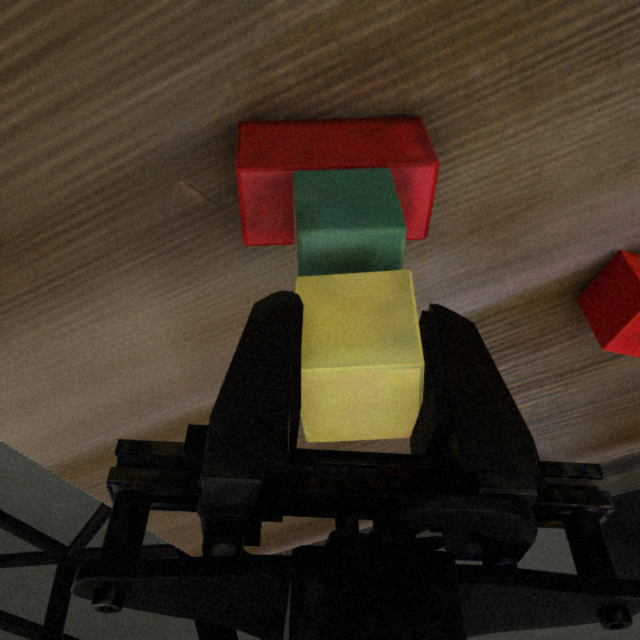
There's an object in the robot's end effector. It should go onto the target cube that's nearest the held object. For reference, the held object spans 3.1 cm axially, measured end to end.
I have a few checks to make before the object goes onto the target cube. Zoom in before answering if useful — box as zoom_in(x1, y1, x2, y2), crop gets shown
zoom_in(230, 170, 540, 480)
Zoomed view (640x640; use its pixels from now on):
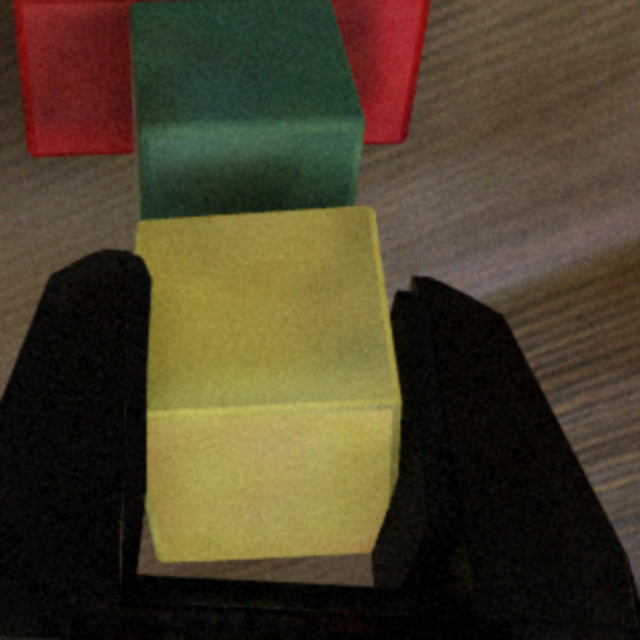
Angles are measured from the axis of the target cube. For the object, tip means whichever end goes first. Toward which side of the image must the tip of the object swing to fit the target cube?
Left
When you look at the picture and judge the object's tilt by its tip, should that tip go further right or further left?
The tip should go further left.
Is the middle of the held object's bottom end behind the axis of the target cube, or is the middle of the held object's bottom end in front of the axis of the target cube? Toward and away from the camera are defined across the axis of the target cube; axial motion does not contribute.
behind
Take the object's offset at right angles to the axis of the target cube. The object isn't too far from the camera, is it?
Yes, it is.
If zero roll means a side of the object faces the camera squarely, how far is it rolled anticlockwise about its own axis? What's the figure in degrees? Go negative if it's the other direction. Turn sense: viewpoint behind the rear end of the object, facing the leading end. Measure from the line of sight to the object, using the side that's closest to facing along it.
1
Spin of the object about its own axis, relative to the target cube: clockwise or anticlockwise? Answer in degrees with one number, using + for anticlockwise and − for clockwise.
6
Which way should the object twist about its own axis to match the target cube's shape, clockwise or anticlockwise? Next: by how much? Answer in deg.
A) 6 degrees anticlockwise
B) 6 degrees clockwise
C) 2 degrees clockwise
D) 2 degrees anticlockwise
B
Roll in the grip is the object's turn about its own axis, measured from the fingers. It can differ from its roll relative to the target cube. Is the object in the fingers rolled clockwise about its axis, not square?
no
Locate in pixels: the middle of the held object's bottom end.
(260, 292)
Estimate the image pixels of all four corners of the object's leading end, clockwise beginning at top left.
(135, 218), (374, 202), (371, 359), (161, 371)
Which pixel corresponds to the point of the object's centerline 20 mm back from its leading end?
(265, 415)
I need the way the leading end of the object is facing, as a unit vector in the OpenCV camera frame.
[0.01, -0.73, 0.68]
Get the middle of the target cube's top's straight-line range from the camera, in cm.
16.8 cm
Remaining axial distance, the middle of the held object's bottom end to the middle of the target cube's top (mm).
11.7 mm
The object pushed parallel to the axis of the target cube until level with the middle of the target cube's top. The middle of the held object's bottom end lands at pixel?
(250, 231)
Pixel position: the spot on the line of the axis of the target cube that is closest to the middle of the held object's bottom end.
(259, 274)
